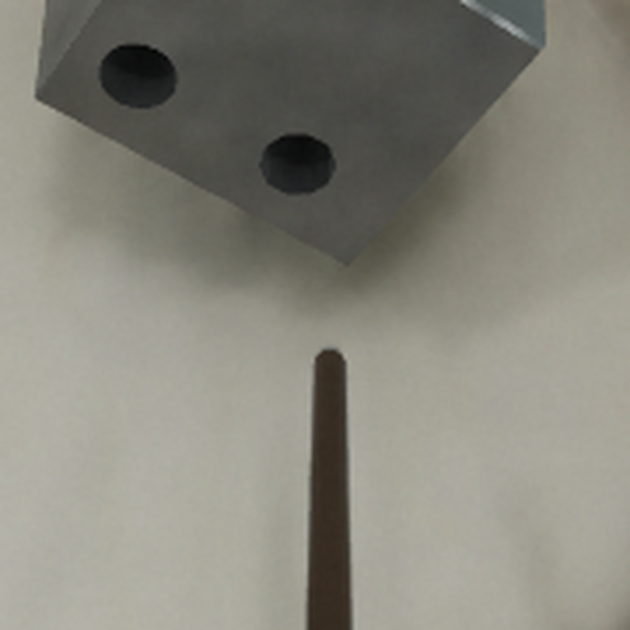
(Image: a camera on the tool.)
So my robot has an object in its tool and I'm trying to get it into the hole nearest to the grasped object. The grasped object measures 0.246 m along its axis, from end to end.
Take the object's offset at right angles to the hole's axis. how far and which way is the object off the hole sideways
4.7 mm right

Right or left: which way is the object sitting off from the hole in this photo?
right

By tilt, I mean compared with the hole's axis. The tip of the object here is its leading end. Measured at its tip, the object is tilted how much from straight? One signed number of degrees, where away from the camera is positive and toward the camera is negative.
+8°

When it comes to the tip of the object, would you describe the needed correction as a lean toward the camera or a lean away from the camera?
Toward
